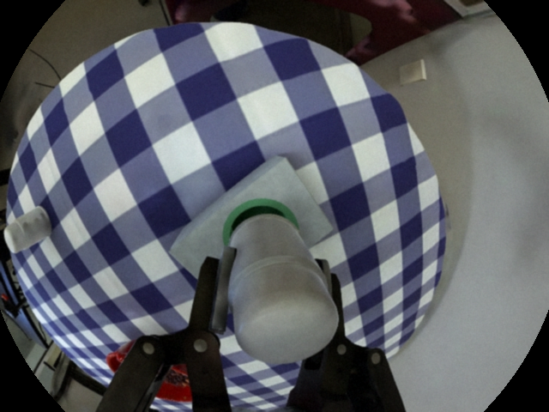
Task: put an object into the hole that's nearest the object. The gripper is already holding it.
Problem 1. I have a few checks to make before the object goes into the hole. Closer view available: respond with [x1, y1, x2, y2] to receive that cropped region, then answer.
[120, 140, 360, 380]
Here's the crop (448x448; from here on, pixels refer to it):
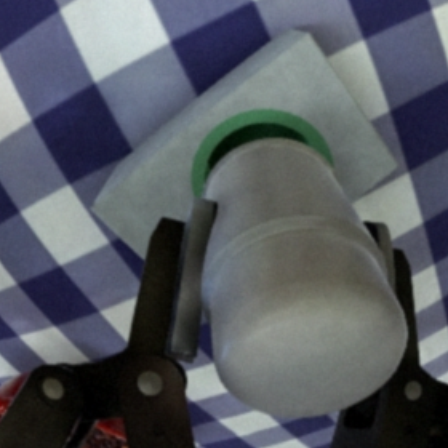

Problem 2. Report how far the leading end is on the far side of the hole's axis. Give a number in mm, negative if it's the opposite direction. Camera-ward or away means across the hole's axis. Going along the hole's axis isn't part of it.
-3.3

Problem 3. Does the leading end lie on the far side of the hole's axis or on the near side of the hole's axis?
Near side

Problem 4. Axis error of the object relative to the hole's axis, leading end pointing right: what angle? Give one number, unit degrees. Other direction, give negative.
0

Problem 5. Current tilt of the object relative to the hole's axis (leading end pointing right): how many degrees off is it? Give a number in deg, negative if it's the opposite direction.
0

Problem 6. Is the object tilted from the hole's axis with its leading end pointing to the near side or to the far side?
Far side

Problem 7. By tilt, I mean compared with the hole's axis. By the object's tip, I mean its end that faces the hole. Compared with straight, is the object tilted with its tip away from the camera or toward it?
It's tilted with its tip away from the camera.
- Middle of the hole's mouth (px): (263, 179)
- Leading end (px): (272, 206)
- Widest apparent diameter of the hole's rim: 117 px
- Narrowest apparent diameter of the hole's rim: 106 px
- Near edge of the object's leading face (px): (255, 139)
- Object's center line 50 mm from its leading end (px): (299, 305)
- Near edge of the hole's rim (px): (249, 124)
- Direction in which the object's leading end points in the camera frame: [-0.14, -0.19, 0.97]
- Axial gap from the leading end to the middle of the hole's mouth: 27.7 mm
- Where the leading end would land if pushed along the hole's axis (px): (263, 171)
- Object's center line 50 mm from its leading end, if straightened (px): (305, 320)
